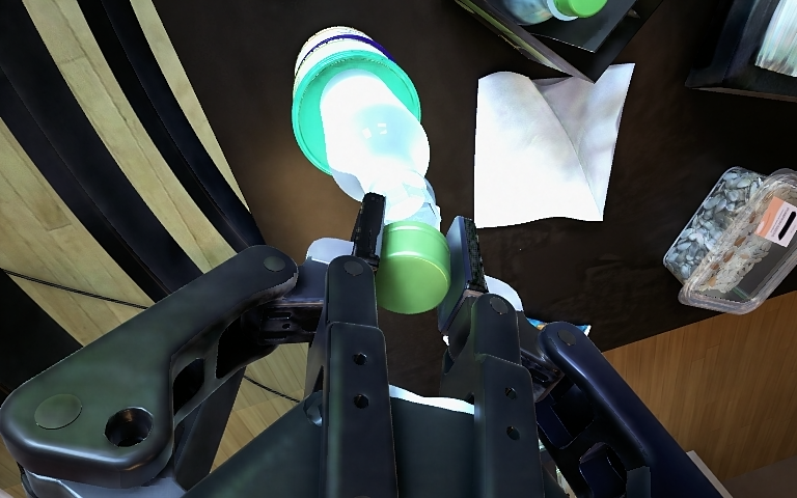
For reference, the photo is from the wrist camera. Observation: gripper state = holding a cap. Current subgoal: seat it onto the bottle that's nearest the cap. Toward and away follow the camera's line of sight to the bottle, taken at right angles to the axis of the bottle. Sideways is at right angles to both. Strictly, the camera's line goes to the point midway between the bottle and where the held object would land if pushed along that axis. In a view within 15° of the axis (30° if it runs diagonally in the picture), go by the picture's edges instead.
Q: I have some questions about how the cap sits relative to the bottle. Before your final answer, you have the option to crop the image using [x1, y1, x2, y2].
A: [350, 180, 490, 320]
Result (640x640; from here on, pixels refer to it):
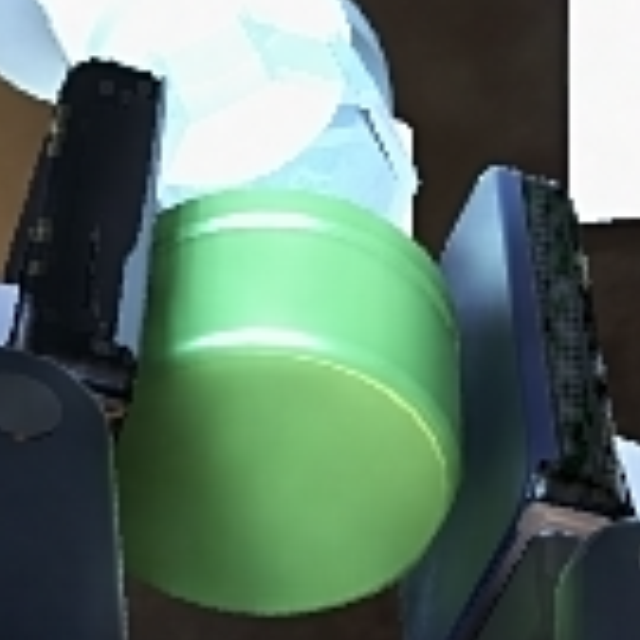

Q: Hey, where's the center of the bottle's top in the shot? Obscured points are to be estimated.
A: (278, 197)

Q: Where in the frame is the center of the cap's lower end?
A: (271, 334)

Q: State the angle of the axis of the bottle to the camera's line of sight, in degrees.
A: 32 deg

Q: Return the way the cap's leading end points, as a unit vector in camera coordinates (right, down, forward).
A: [0.06, -0.65, 0.76]

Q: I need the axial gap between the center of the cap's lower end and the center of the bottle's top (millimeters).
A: 11 mm

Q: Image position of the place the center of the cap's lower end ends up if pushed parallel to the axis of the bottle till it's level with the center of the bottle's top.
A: (239, 258)

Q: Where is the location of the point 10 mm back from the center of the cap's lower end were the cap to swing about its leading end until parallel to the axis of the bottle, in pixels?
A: (302, 410)

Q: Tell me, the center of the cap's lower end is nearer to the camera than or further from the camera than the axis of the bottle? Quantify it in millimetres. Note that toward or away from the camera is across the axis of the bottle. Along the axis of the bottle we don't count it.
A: Further, 4 mm

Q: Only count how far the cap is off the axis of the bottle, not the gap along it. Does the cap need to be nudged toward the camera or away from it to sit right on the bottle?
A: Toward it

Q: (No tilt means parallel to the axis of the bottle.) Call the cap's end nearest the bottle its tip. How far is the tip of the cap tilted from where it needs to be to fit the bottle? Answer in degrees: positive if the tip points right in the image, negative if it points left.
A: +17°

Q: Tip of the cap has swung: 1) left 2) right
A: 2
